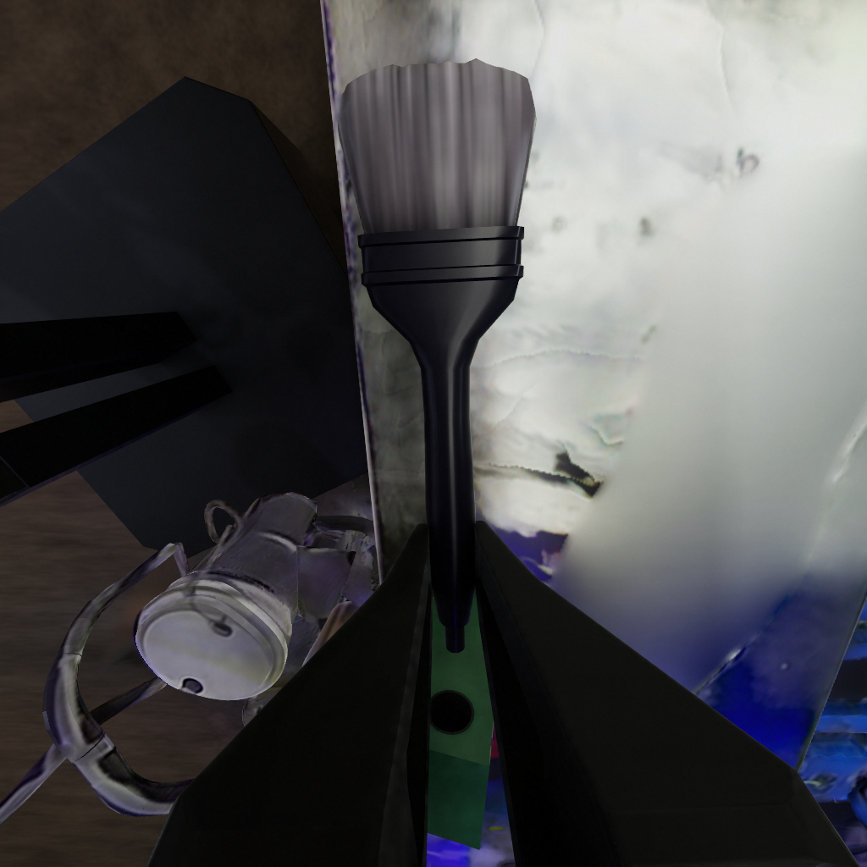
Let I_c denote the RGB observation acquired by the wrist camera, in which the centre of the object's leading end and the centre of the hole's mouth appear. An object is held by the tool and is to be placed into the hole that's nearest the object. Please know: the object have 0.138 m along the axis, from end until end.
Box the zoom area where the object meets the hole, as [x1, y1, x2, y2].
[290, 430, 630, 770]
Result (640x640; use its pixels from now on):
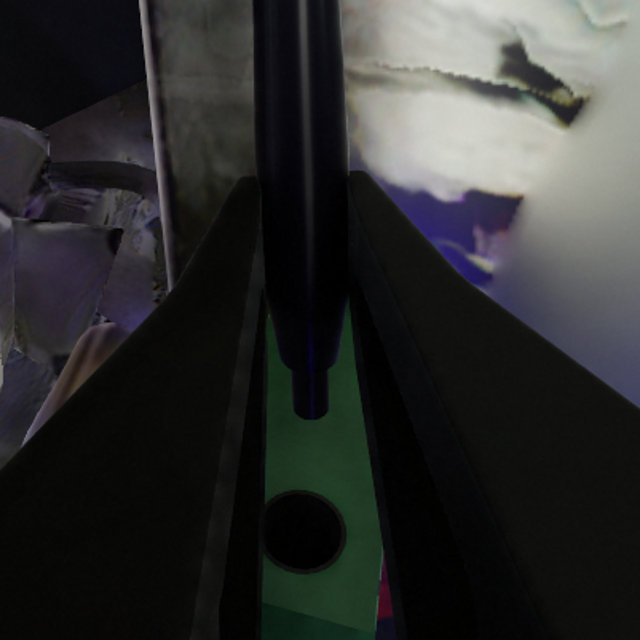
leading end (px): (311, 405)
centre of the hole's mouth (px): (301, 529)
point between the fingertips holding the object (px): (303, 207)
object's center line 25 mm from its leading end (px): (305, 265)
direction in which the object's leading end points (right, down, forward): [0.05, 0.96, 0.28]
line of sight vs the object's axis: 46°
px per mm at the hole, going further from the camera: 5.9
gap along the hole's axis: 27.0 mm
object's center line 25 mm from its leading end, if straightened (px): (320, 270)
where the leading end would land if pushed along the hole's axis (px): (302, 531)
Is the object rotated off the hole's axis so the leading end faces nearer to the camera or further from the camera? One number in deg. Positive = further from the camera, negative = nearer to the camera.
-2
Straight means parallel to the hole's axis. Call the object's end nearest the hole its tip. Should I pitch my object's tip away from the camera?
Yes.
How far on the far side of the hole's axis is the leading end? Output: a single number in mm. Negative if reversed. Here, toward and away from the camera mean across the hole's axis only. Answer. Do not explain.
-0.2
